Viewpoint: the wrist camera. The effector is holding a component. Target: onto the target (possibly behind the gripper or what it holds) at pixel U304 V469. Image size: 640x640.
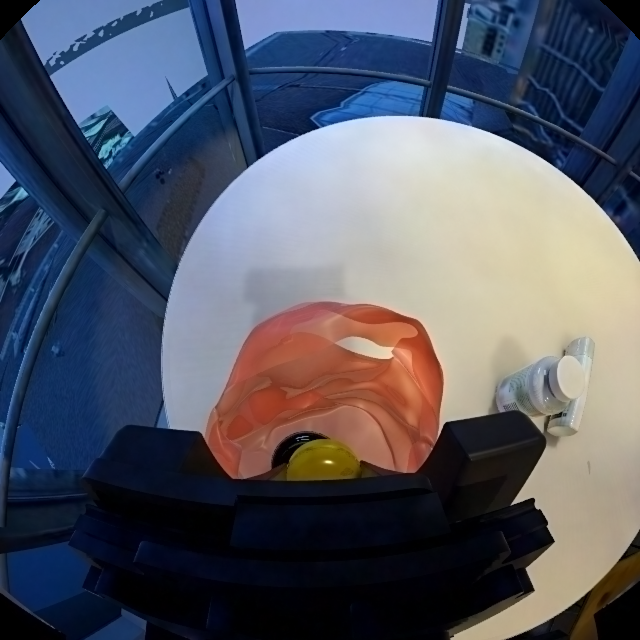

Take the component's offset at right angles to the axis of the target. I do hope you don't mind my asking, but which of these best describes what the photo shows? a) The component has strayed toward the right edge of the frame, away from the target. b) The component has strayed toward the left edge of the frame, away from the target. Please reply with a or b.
a
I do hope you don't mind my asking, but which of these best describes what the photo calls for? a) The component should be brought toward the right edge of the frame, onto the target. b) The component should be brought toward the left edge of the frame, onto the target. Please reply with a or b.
b
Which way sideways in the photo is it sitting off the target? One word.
right
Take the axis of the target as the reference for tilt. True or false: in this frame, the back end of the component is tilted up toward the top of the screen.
False
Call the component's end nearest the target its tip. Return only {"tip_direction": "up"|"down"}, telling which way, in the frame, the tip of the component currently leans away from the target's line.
{"tip_direction": "up"}
